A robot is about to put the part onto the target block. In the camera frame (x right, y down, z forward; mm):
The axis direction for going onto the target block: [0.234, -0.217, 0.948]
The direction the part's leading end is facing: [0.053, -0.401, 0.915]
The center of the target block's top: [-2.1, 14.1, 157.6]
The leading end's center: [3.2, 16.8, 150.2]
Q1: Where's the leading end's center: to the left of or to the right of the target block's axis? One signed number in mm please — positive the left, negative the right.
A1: -6.9
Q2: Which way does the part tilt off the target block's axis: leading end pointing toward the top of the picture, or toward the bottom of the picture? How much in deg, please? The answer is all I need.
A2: 11 deg up
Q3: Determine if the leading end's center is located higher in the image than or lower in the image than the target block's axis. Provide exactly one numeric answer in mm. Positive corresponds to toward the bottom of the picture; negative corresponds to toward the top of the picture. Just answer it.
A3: 1.0
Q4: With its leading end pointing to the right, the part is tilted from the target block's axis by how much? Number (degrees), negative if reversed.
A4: -10
